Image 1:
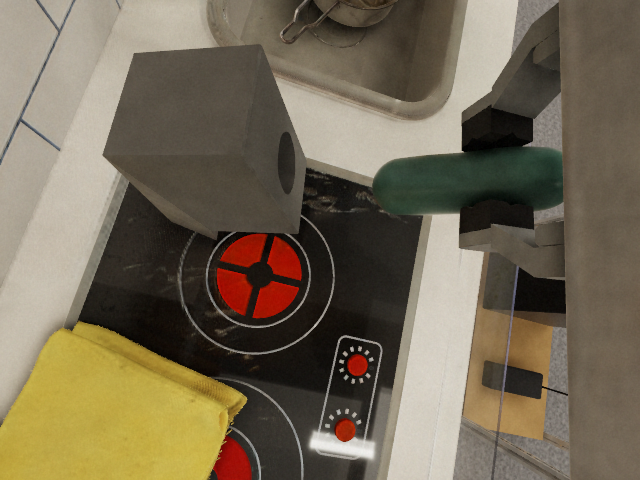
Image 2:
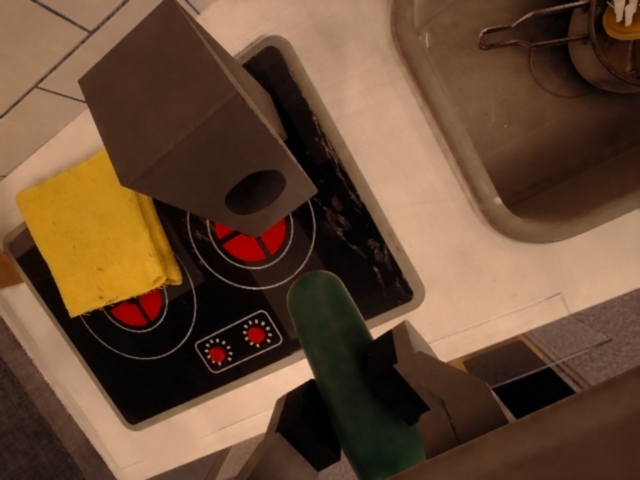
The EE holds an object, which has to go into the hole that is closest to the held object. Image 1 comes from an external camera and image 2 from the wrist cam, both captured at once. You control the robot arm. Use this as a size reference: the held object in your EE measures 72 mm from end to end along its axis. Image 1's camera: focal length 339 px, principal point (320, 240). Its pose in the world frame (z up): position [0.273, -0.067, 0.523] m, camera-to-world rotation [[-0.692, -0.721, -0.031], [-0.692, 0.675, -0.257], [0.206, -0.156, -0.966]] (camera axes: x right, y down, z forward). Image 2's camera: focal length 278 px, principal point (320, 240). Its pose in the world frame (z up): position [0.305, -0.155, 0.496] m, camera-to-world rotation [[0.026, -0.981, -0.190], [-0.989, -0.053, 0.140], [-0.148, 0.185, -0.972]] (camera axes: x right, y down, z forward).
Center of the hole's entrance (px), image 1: (287, 162)
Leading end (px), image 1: (373, 188)
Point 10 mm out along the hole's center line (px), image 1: (311, 162)
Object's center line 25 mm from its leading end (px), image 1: (434, 184)
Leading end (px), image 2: (306, 276)
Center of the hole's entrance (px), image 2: (257, 193)
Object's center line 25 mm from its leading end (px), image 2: (333, 333)
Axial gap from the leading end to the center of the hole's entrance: 34.8 mm
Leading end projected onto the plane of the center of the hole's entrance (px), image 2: (266, 210)
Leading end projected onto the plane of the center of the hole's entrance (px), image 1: (294, 187)
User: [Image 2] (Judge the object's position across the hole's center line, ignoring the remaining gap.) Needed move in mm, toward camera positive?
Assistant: 14.9 mm
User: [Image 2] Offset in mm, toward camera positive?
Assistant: -14.9 mm
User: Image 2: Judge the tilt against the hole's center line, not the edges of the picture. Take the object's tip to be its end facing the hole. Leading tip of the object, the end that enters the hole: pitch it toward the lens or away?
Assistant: Toward the lens
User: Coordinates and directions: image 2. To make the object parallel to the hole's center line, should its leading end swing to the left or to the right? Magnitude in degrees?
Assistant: 6° left
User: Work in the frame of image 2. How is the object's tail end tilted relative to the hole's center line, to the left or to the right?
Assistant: Left
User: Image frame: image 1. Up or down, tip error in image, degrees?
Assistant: Down 4°
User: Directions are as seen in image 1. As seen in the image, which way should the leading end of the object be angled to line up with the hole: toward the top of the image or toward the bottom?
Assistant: top
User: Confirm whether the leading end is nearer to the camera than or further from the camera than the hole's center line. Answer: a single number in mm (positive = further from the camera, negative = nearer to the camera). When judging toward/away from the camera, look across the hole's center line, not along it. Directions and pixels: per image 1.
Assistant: 10.8
